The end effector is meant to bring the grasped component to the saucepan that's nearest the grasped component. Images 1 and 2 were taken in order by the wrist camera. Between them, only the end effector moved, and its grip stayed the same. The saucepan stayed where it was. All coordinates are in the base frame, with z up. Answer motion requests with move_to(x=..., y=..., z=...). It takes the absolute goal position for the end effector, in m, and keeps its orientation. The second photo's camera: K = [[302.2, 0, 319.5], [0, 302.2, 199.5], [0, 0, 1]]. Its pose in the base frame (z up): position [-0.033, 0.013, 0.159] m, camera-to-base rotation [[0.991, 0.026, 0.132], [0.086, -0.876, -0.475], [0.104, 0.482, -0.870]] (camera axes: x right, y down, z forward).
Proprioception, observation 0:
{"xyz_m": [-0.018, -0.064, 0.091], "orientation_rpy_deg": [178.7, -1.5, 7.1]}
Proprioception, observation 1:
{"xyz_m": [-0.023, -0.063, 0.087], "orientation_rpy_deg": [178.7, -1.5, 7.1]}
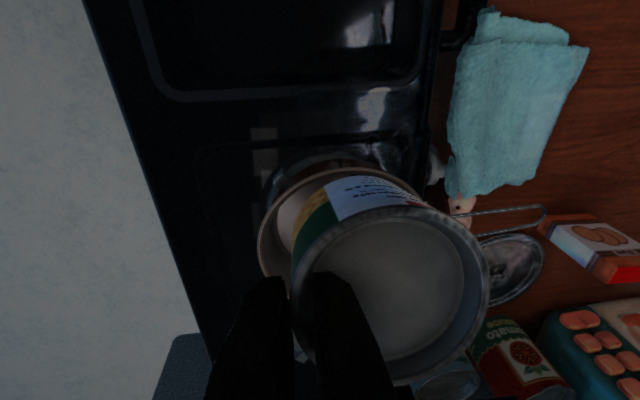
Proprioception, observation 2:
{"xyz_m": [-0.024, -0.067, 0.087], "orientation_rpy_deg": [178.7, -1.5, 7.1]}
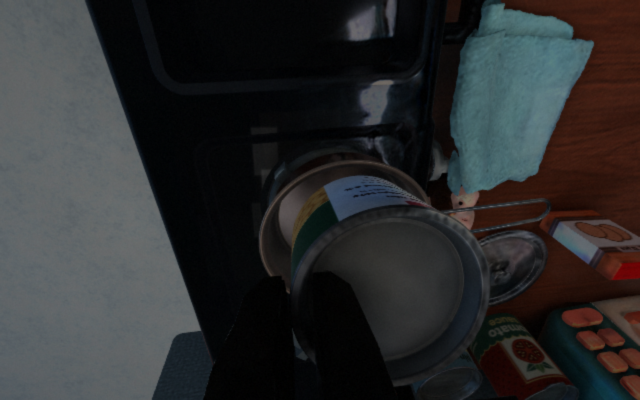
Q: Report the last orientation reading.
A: [178.7, -1.5, 7.1]

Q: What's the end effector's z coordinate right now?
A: 0.087 m

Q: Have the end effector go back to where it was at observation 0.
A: move_to(x=-0.018, y=-0.064, z=0.091)

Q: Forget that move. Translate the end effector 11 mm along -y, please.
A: move_to(x=-0.024, y=-0.078, z=0.087)
